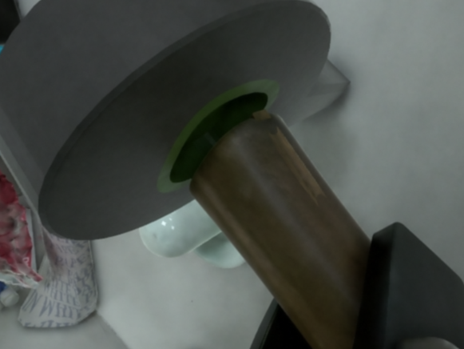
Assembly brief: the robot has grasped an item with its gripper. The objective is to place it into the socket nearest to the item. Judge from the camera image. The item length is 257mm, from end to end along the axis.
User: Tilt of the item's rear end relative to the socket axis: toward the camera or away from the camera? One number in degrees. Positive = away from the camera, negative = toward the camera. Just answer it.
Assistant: 0
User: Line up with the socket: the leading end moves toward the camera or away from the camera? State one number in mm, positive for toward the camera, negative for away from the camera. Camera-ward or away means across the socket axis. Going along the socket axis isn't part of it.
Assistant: 3.0
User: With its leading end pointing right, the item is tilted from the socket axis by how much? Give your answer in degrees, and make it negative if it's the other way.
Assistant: 1
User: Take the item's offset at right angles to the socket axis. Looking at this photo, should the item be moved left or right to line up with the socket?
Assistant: It should be moved left.
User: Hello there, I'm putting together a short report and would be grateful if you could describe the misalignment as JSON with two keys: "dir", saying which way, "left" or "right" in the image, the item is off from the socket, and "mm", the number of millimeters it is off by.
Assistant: {"dir": "right", "mm": 0.6}
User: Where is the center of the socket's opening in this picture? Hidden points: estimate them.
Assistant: (220, 140)
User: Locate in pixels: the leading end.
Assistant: (230, 149)
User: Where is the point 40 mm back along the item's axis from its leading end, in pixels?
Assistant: (323, 266)
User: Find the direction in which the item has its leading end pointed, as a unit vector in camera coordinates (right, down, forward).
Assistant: [-0.63, -0.75, 0.21]
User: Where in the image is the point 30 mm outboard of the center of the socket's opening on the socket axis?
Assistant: (290, 225)
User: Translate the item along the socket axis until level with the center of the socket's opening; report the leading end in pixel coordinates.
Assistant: (224, 141)
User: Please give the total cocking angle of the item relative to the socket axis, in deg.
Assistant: 1°
